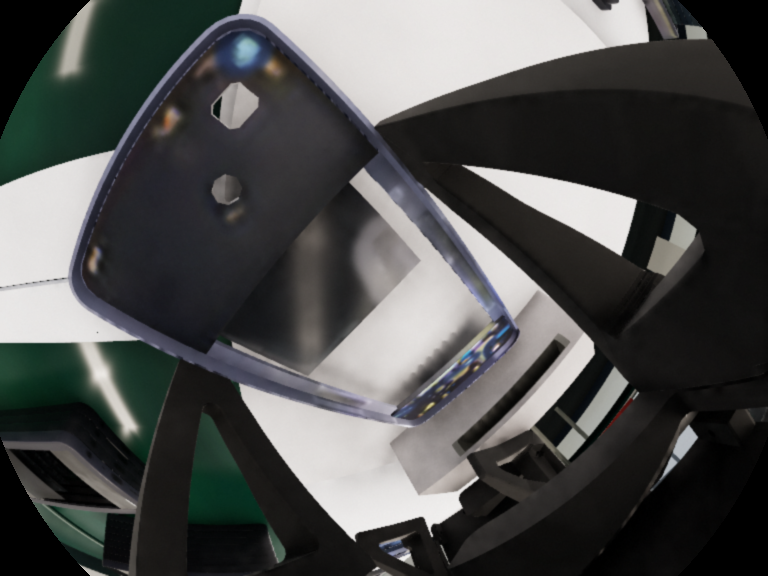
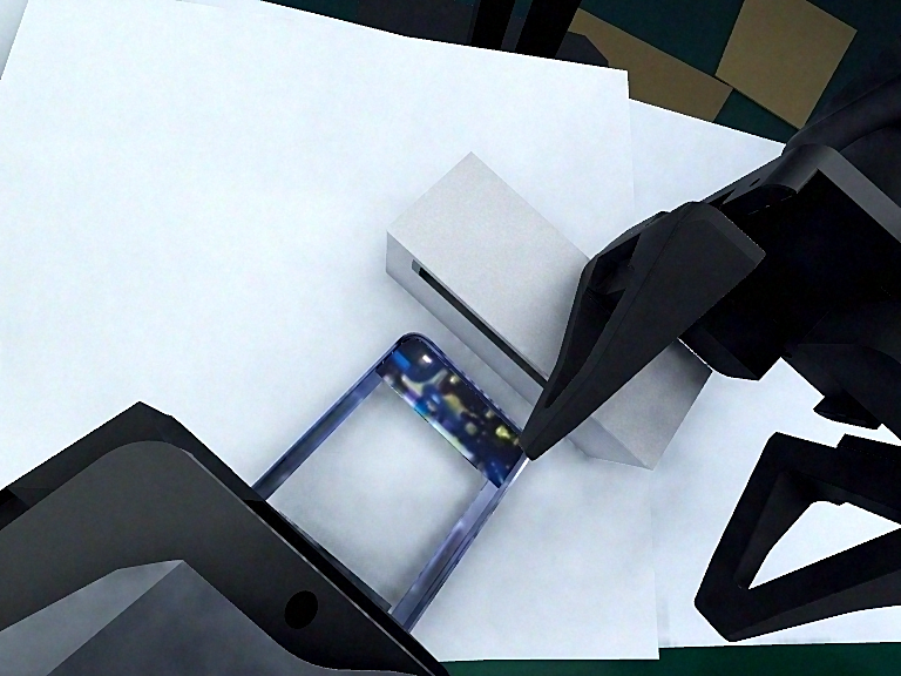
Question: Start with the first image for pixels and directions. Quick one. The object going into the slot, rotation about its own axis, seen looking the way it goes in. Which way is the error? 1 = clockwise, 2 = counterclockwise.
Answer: 1

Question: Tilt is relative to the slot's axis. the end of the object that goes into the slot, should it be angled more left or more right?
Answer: right

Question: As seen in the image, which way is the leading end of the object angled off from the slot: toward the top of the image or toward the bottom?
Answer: top

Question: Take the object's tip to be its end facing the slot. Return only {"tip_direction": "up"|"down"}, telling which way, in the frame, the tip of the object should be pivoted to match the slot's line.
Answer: {"tip_direction": "down"}

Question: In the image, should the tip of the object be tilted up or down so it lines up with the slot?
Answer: down

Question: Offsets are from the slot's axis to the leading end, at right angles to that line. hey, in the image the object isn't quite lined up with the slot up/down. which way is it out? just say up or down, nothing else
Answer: up

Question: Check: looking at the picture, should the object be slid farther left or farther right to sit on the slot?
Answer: Farther right
